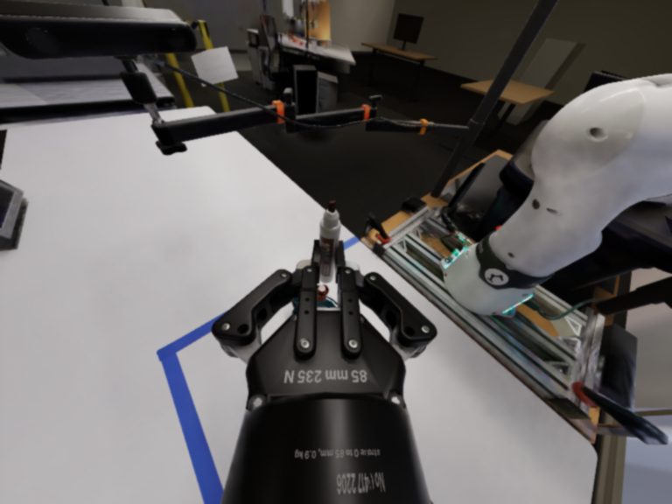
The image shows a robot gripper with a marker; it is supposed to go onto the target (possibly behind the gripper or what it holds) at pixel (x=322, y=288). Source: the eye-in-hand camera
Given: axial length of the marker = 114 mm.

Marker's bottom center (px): (326,276)
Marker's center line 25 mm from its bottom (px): (327,265)
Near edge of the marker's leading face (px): (325,283)
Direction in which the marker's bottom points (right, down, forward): [-0.08, 0.57, 0.82]
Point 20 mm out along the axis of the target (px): (322,280)
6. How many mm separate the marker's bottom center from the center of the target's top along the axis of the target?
Hard to tell from this far: roughly 9 to 35 mm. A closer look would settle it.
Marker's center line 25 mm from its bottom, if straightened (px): (327,264)
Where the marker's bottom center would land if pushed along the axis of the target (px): (324,287)
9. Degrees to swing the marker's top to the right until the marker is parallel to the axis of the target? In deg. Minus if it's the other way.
1
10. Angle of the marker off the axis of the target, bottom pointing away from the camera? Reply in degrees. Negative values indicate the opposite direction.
3
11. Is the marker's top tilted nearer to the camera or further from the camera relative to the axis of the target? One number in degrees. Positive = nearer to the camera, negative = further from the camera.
3
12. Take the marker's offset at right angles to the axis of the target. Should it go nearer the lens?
Yes
